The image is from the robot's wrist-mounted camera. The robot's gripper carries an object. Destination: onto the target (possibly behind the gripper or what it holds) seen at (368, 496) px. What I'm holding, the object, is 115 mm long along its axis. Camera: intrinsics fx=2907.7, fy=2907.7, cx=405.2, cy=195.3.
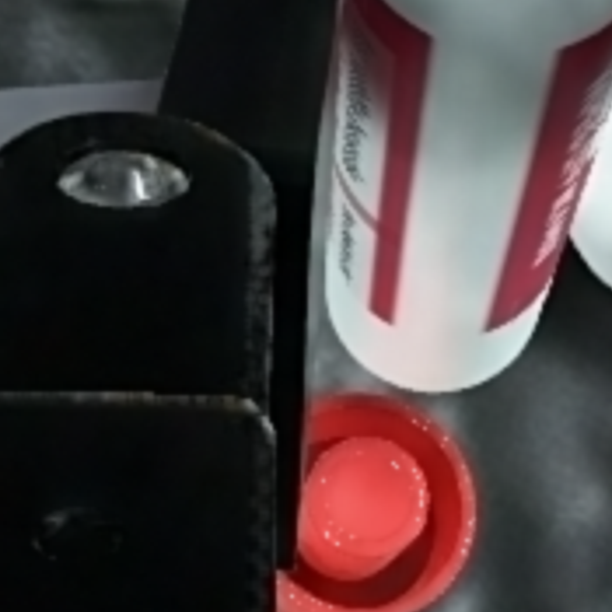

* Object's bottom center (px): (433, 289)
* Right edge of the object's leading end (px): (541, 289)
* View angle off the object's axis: 15°
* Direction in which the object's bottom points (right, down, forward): [-0.04, 0.28, 0.96]
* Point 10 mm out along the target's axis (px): (384, 473)
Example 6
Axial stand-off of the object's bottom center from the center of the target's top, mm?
Can't tell exactly from nearly end-on: about 0 to 9 mm. A side view would settle it.
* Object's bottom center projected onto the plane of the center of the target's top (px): (426, 301)
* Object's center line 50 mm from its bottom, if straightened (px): (551, 96)
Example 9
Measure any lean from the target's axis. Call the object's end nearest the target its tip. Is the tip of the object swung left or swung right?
It's swung right.
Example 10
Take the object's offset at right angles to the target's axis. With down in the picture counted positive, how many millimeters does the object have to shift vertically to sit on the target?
16 mm
